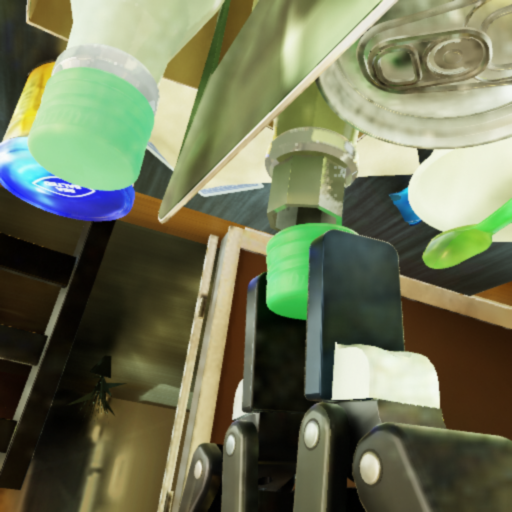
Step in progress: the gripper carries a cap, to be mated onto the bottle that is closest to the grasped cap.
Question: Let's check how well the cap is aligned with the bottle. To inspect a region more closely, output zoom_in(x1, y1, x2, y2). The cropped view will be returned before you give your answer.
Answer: zoom_in(220, 150, 400, 330)
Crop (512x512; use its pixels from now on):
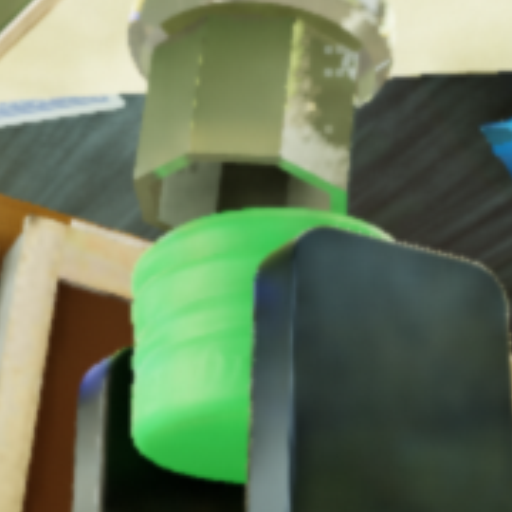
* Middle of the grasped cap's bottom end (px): (272, 260)
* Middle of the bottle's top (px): (240, 207)
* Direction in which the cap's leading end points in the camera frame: [0.03, -0.93, 0.37]
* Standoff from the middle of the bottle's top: 4 mm
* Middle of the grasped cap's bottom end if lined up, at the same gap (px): (236, 244)
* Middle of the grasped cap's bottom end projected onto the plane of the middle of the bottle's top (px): (276, 223)
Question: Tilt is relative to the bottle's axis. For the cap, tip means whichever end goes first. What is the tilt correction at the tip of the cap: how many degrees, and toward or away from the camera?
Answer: 3° away from the camera
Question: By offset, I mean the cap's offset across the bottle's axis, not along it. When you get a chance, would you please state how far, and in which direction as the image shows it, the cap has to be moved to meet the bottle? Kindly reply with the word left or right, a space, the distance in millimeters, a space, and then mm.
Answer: left 3 mm
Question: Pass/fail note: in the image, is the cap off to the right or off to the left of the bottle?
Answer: Off to the right
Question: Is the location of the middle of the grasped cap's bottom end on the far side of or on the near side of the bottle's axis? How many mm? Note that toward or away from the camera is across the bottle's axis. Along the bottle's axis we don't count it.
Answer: 2 mm to the far side
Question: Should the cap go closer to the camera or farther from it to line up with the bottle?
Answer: Closer
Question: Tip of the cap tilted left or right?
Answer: Left
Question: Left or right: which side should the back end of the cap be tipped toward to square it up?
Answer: Left
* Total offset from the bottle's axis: 4 mm
